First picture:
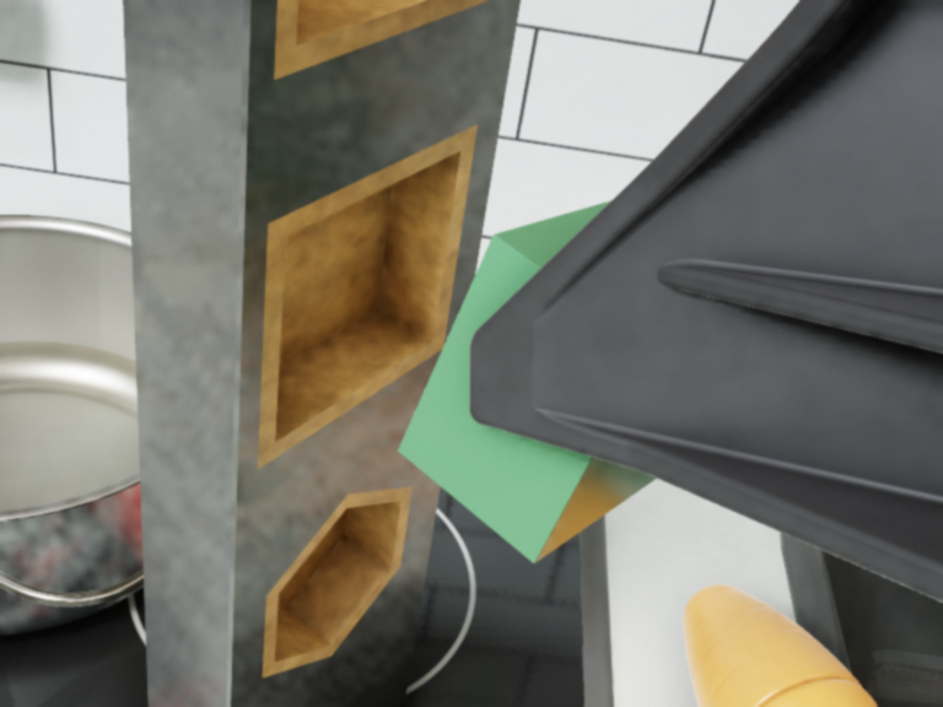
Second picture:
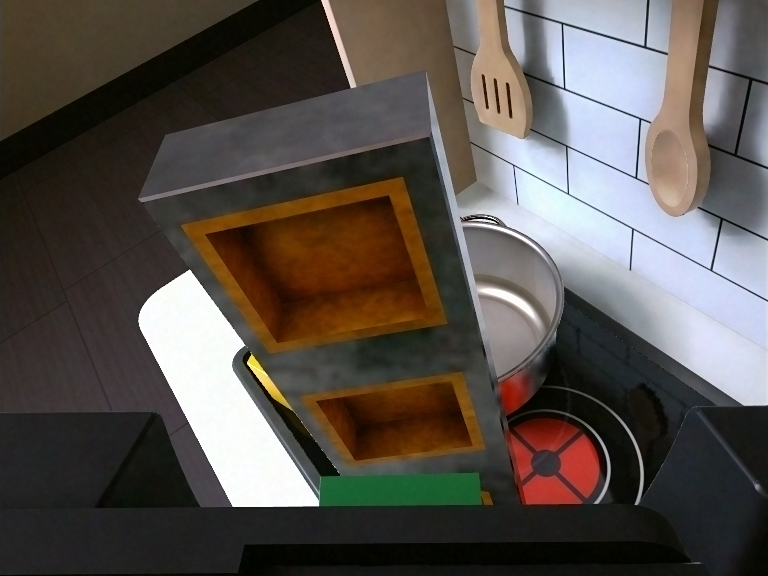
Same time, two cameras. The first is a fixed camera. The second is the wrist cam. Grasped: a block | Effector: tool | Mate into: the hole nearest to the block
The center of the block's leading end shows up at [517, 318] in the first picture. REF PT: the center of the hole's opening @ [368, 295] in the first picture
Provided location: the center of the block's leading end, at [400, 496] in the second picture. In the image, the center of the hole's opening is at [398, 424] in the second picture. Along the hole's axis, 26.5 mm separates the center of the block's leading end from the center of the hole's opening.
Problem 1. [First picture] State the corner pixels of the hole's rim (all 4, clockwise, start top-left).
[286, 236], [460, 150], [433, 341], [275, 442]

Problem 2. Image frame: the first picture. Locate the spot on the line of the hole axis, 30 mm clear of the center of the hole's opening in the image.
[517, 383]

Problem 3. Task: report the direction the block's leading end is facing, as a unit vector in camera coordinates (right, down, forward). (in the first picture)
[-0.74, -0.57, 0.36]

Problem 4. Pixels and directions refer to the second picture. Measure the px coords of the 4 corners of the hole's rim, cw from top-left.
[315, 401], [451, 381], [473, 445], [355, 460]

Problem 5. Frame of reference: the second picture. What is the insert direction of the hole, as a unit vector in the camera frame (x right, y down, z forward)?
[0.00, -0.74, 0.67]

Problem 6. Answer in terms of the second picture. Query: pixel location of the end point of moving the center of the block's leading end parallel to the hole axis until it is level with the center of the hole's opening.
[399, 408]

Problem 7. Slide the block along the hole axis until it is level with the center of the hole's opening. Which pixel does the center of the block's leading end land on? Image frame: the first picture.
[383, 243]

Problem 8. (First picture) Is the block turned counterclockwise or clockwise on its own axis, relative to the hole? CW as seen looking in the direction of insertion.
Clockwise

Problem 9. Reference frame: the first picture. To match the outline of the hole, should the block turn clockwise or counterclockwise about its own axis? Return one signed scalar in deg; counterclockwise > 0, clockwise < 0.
12

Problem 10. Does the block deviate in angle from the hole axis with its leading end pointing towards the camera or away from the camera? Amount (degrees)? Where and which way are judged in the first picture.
4° towards

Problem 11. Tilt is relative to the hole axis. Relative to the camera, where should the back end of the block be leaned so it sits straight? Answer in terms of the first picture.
Toward the camera

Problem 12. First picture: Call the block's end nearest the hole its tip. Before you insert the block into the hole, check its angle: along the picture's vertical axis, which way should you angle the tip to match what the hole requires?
Down

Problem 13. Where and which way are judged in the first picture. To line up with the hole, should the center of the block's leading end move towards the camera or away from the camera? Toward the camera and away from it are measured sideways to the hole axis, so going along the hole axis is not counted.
Away

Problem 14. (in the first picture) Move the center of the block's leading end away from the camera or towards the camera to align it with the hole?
Away

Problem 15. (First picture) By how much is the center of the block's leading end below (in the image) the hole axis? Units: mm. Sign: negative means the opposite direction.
-8.4
